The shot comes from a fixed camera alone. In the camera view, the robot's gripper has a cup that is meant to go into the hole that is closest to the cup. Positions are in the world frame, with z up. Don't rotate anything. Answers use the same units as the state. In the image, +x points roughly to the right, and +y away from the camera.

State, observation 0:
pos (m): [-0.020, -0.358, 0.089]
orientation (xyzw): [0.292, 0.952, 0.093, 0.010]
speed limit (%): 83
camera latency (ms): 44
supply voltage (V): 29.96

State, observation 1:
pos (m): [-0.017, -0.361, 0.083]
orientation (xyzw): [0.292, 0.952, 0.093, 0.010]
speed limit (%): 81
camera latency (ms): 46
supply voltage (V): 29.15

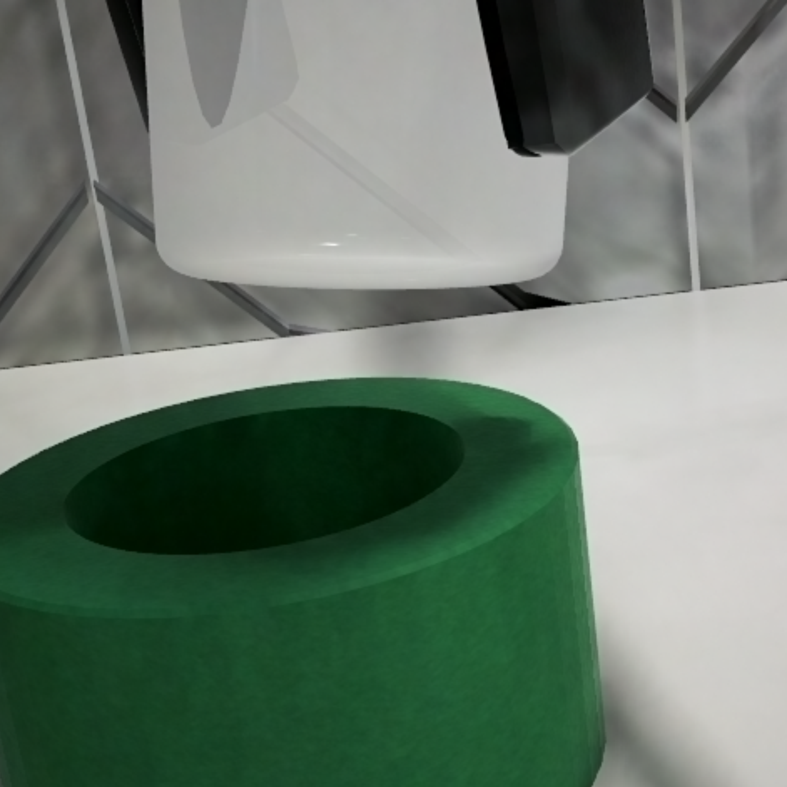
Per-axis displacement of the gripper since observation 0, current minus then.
[0.003, -0.003, -0.006]

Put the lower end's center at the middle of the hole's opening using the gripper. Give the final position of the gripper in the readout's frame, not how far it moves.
[-0.032, -0.359, 0.060]
